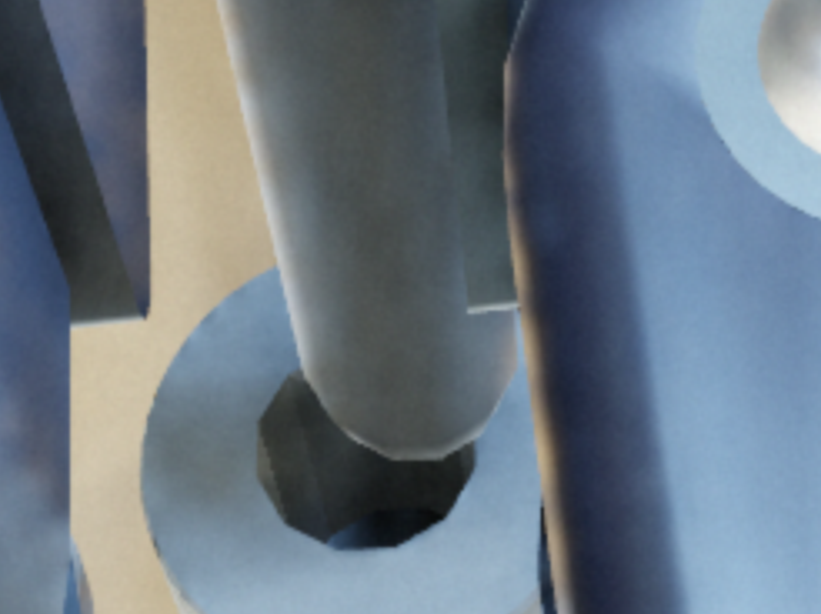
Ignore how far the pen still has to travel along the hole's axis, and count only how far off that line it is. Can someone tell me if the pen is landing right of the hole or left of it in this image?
It's landing right of it.

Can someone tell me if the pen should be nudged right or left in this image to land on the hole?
It should be nudged left.

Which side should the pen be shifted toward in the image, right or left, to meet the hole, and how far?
Left, 3 mm

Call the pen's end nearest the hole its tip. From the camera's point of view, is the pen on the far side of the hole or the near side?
The near side

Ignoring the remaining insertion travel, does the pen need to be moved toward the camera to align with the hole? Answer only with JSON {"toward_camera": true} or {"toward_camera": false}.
{"toward_camera": false}
